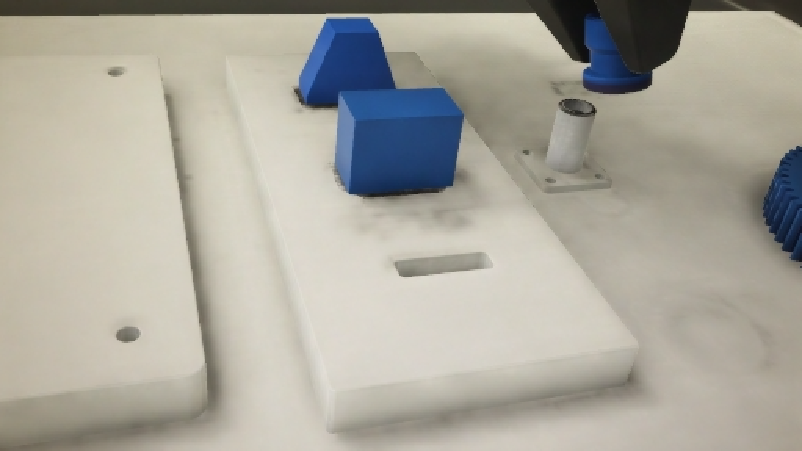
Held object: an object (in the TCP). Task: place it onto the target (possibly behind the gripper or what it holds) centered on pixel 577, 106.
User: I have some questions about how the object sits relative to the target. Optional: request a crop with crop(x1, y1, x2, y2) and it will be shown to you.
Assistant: crop(510, 0, 670, 160)
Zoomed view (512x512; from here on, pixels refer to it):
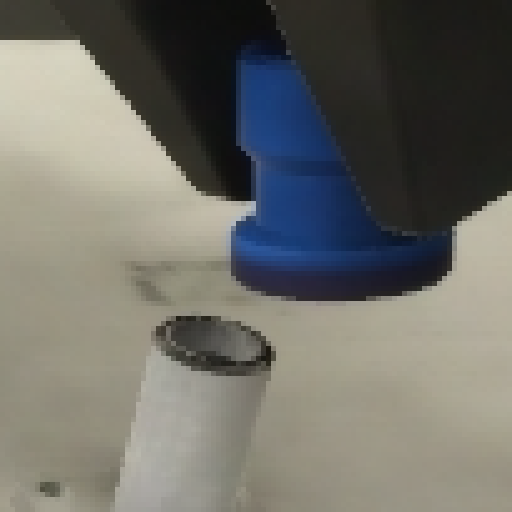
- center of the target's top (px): (215, 340)
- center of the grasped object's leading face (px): (339, 273)
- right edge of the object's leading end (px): (453, 272)
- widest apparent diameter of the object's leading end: 224 px
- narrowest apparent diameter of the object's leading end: 58 px
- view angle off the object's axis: 75°
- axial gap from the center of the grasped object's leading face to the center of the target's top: 7 mm
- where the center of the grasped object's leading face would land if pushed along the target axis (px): (314, 368)
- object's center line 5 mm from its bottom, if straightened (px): (359, 203)
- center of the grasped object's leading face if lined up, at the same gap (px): (238, 246)
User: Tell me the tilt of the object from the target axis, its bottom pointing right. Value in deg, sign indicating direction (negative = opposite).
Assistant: +13
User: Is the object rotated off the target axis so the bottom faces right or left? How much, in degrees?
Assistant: right, 13°
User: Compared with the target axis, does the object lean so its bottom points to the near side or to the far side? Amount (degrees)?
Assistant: near side, 6°
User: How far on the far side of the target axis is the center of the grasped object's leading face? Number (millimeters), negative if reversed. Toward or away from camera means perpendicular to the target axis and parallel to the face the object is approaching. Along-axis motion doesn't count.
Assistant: -1
